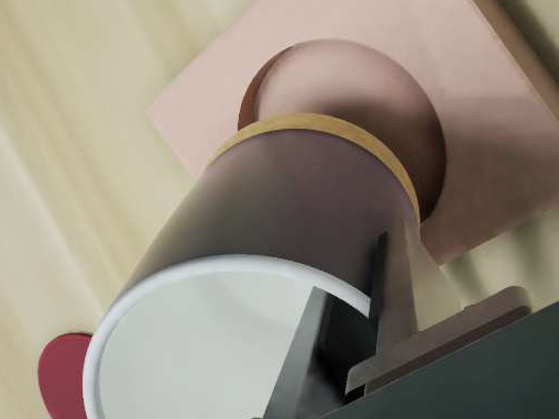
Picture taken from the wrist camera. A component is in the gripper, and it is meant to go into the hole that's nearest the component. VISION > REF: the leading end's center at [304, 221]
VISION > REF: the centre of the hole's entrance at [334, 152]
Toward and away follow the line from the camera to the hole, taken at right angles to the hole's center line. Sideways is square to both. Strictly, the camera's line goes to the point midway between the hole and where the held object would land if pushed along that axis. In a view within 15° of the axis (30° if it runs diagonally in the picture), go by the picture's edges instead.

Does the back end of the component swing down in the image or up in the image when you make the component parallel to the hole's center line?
up
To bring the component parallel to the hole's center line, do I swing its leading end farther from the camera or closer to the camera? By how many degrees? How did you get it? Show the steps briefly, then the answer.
Leading end at [304, 221]
50 mm back along its center line: [285, 296]
If it were straight, that would be at [229, 286]
The difference has a component of 30.8 px closer to the camera
At about 2.69 px/mm, that's 30.8 / 2.69 = 11.4 mm
Its back end leans asin(11.4 / 50) = 13° that way, so its leading end points farther from the camera
Final answer: closer, 13°
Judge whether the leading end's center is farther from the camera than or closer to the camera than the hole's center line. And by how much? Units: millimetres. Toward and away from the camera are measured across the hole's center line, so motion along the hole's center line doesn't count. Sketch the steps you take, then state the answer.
Leading end at [304, 221], hole at [334, 152]
Gap along the axis ≈ 16.9 mm
Pushed straight in, it lands at [325, 203]
Its miss has a component of 40.0 px farther from the camera
Scale that way ≈ 2.44 px/mm
Offset = 40.0 / 2.44 = 16.4 mm
Final answer: farther, 16.4 mm
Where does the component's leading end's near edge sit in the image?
[387, 146]
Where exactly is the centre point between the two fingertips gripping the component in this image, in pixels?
[389, 281]
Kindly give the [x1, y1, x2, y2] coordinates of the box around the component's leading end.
[195, 112, 419, 317]
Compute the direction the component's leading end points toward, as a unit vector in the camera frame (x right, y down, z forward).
[0.14, -0.40, 0.90]
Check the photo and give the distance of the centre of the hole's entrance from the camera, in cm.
25.6 cm
